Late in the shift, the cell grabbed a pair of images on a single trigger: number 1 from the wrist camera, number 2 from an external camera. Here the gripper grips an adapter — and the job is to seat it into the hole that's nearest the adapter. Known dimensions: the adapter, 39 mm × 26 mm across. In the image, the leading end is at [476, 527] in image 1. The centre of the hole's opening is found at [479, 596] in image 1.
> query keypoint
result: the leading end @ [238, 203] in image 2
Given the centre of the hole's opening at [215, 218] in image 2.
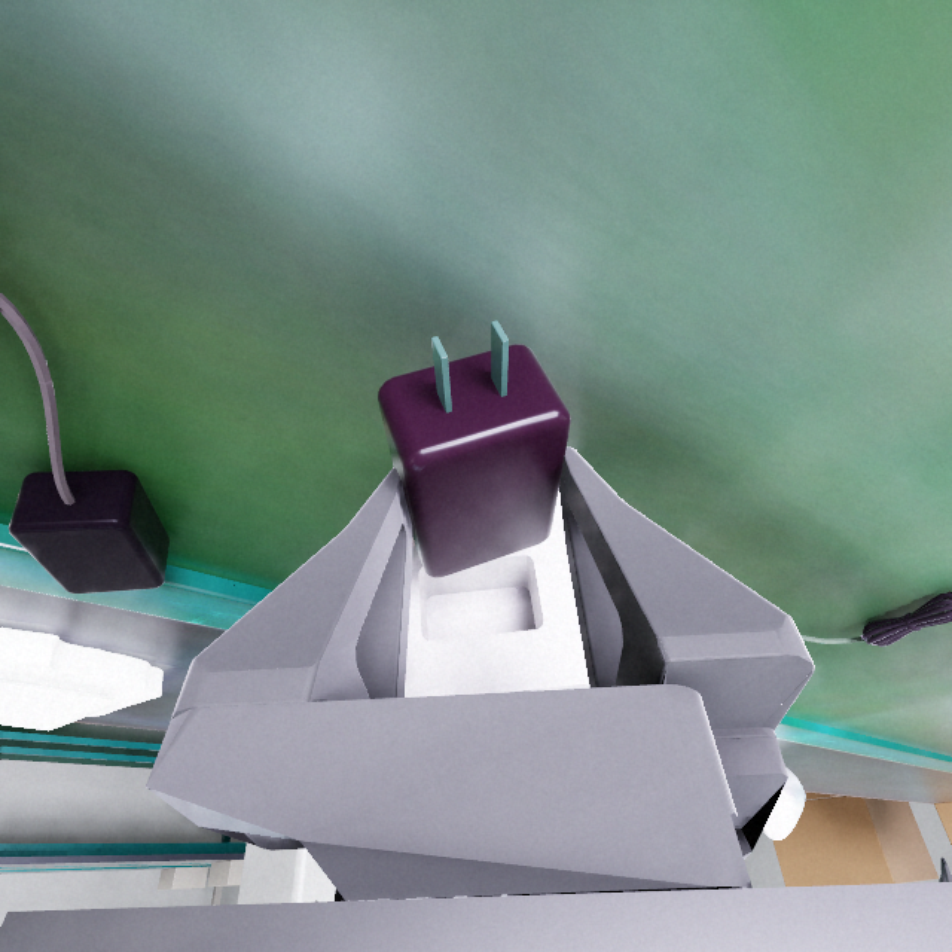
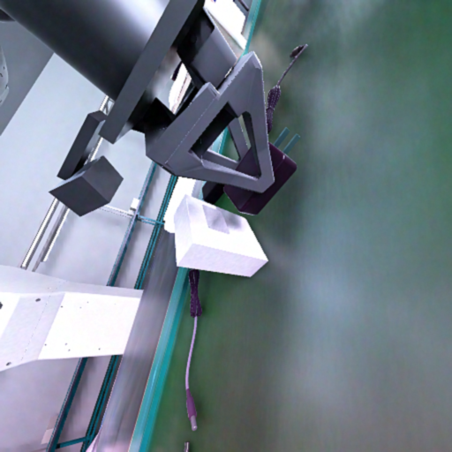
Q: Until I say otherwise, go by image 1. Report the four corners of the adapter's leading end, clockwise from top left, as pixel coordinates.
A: [409, 512], [515, 478], [547, 543], [433, 583]
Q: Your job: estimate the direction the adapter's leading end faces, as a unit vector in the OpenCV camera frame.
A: [0.02, 0.56, 0.83]
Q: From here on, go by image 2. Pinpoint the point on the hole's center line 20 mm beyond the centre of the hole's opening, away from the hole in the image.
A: [225, 204]
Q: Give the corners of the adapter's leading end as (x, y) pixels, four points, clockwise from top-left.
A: [221, 189], [238, 195], [254, 216], [238, 213]
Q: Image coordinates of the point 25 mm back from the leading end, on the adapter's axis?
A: [253, 183]
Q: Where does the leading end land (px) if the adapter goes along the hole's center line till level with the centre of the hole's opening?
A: [223, 222]
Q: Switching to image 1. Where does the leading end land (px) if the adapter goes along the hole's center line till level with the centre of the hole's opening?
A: [479, 567]
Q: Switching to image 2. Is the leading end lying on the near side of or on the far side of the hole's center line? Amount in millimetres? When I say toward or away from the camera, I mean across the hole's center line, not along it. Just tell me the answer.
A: 5.2 mm to the far side
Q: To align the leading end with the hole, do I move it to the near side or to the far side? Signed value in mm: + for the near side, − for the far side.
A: +5.2
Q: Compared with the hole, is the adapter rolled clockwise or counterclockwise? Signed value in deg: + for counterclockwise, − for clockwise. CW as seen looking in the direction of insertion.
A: +14
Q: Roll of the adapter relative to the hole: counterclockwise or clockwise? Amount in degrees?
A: 14° counterclockwise
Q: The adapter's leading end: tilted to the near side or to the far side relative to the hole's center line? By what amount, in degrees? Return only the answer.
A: 1° to the far side
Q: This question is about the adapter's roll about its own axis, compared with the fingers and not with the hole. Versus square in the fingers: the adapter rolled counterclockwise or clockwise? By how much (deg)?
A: 18° counterclockwise
